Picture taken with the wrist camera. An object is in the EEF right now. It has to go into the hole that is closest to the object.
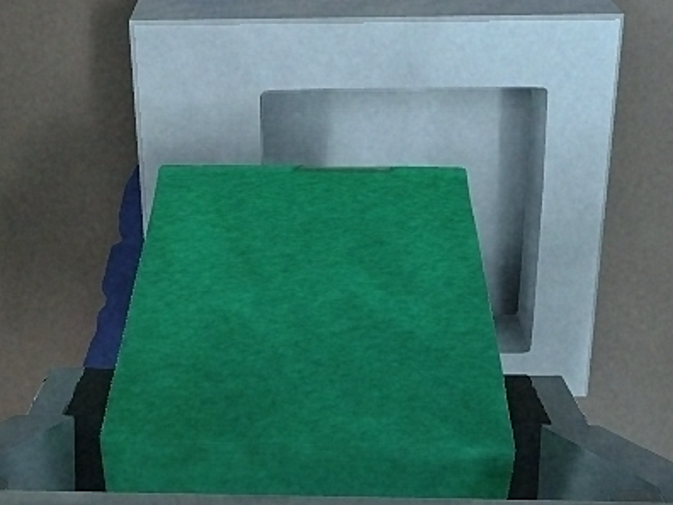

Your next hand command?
Swing the object's back end 11 deg toward the camera, pivoting on its leading end. Move the object 16.7 mm right and 5.2 mm away from the camera. Then slide it straight in.

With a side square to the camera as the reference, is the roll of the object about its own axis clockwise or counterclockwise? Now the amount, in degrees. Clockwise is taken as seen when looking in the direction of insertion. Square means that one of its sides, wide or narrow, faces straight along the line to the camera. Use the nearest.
Clockwise, 2 deg
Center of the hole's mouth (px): (400, 227)
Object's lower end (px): (310, 292)
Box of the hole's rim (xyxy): [257, 85, 551, 356]
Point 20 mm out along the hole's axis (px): (411, 286)
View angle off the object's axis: 44 deg
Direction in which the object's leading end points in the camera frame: [0.01, -0.52, 0.85]
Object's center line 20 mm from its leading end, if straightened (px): (313, 369)
